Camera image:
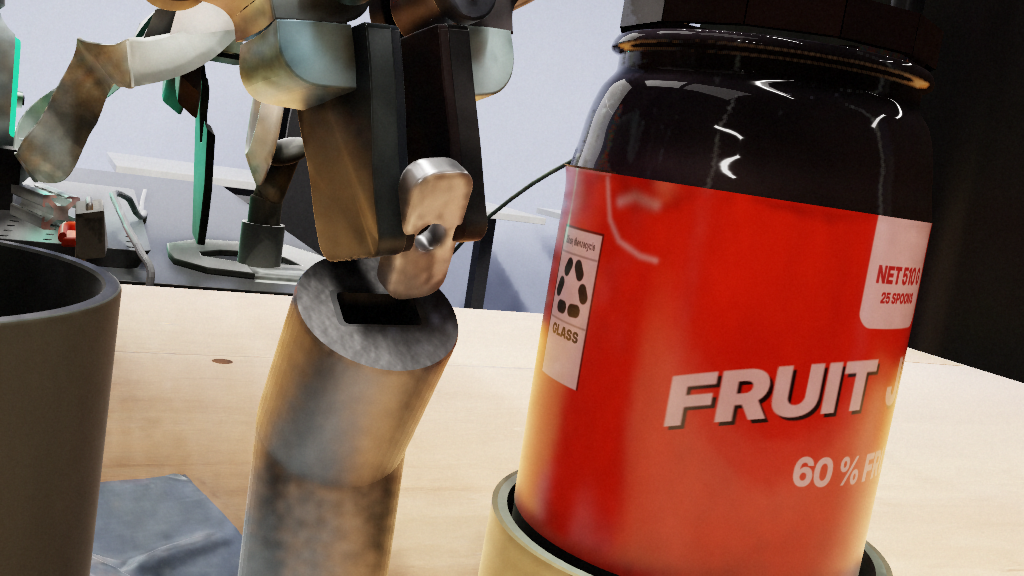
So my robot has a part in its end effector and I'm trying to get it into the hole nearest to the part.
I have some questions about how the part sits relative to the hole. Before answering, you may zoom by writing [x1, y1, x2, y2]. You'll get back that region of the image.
[280, 100, 570, 390]
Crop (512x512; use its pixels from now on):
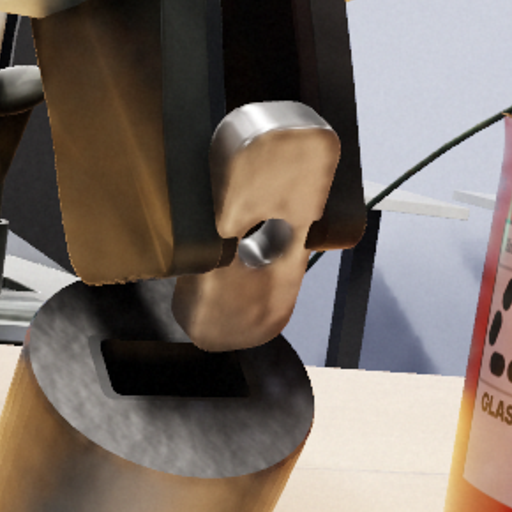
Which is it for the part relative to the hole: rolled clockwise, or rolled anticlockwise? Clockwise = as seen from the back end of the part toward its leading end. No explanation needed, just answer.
Anticlockwise
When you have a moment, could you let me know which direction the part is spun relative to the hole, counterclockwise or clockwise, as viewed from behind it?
Counterclockwise
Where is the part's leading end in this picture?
(224, 337)
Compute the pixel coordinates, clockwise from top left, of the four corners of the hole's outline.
(97, 338), (232, 344), (252, 398), (114, 395)
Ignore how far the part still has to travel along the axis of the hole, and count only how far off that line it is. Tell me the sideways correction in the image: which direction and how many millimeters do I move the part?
Left, 3.3 mm
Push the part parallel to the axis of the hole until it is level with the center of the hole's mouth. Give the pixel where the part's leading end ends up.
(217, 354)
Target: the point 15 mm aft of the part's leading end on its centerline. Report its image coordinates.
(259, 209)
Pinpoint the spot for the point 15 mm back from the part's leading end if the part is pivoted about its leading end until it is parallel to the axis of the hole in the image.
(271, 221)
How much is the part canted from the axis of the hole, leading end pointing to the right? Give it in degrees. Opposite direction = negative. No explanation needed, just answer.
6
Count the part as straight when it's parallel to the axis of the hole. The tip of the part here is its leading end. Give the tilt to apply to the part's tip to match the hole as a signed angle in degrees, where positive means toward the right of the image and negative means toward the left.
-6°
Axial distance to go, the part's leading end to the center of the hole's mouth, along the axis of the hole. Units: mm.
2.4 mm
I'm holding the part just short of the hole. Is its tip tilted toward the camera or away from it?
Toward the camera.
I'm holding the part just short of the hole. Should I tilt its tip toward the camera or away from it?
Away from the camera.
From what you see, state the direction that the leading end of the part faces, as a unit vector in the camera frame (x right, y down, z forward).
[-0.28, 0.80, 0.53]
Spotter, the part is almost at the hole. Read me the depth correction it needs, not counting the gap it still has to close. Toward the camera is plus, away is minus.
+4.4 mm
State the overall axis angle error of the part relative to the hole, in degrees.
8
